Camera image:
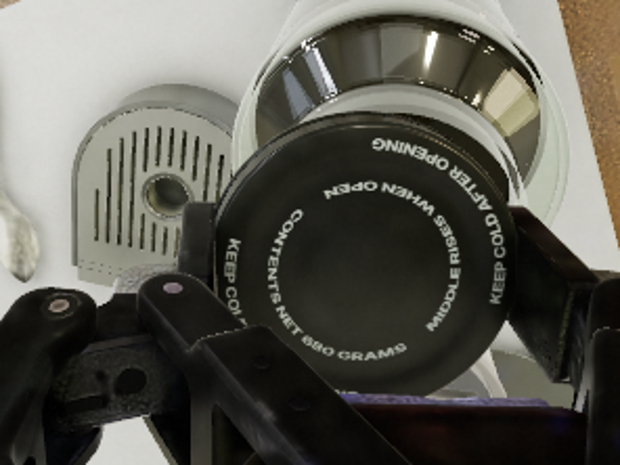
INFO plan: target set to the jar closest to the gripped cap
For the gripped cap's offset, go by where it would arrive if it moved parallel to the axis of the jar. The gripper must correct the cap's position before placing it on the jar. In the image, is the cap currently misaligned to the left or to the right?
To the left
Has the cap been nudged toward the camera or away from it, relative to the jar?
Away from it
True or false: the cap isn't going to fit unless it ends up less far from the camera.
True
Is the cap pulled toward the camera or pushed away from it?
pushed
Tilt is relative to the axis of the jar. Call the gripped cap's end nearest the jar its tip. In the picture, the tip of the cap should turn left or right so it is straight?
right
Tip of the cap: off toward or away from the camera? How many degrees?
Away, 10.8°
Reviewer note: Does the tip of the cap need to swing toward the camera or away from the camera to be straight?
The tip needs to swing 10.8° toward the camera.
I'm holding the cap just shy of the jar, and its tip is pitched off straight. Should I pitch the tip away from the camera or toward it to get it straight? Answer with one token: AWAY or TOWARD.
TOWARD
